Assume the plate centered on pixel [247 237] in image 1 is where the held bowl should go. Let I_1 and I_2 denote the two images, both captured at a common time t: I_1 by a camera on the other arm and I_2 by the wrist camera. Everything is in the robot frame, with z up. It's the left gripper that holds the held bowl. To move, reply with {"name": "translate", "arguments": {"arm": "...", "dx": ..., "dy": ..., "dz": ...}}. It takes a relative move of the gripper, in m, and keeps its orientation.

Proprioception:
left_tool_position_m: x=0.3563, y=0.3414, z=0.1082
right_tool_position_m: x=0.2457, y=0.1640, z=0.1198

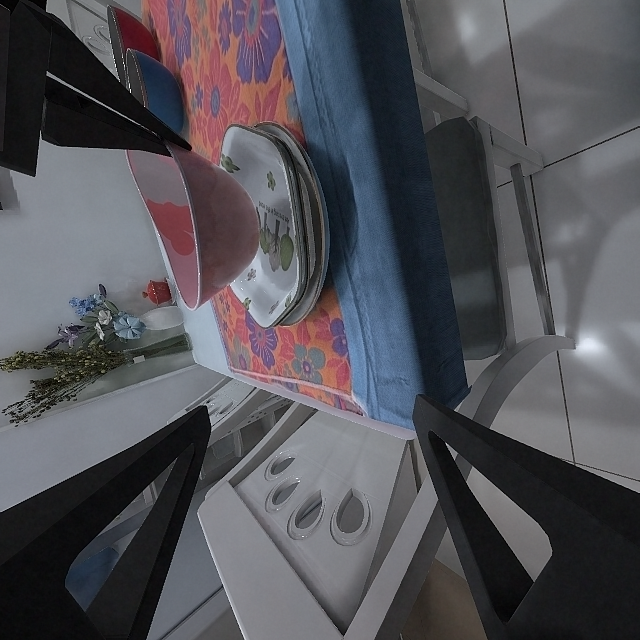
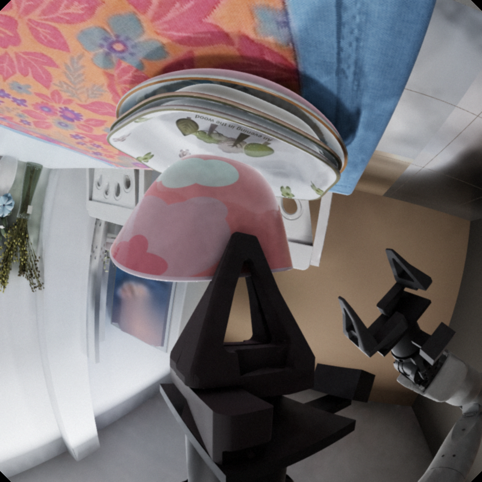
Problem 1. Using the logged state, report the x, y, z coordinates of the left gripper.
x=0.3563, y=0.3414, z=0.1082
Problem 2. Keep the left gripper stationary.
{"name": "translate", "arguments": {"arm": "left", "dx": 0.0000, "dy": 0.0000, "dz": 0.0000}}
